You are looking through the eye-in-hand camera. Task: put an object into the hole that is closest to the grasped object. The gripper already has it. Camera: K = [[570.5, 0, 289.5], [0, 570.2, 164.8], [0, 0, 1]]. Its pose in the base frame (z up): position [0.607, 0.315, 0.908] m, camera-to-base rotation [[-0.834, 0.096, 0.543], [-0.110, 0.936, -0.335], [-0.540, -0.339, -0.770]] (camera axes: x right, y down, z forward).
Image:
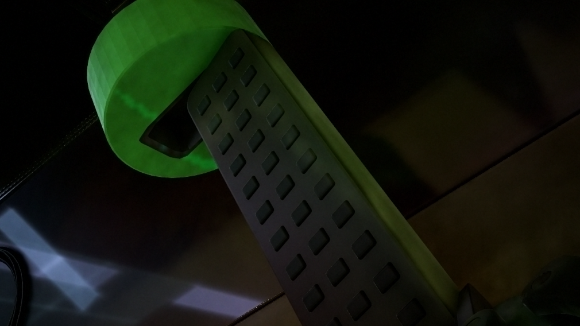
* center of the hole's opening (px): [201, 109]
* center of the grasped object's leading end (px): [224, 69]
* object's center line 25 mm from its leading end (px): [245, 102]
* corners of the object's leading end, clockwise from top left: [232, 26], [263, 41], [217, 107], [185, 96]
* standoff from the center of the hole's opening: 1.7 mm
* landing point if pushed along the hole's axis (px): [223, 67]

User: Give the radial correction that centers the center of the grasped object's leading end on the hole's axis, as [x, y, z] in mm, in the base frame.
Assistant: [18.2, 14.4, -9.1]

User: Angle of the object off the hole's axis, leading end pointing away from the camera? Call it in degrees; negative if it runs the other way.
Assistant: +1

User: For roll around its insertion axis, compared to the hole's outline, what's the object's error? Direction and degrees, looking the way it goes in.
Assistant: Counterclockwise 13°

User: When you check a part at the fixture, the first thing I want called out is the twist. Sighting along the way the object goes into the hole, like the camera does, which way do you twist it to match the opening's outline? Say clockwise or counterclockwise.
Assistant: clockwise

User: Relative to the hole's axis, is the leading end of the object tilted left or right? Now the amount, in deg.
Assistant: 0 degrees

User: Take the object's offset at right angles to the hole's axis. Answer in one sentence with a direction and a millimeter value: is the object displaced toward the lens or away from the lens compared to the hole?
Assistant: It is displaced 16.3 mm toward the lens.

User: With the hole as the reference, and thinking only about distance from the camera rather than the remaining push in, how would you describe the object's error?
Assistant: Closer to the camera than the target

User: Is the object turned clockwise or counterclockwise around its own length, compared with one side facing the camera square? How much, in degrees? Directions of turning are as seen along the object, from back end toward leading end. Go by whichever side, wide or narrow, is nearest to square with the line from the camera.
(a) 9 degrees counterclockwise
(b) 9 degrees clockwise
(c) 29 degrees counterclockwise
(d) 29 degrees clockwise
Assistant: c

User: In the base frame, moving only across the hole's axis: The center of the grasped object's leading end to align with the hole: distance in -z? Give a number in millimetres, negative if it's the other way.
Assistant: +9.1

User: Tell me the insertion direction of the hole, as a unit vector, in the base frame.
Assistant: [0.62, -0.79, 0.00]
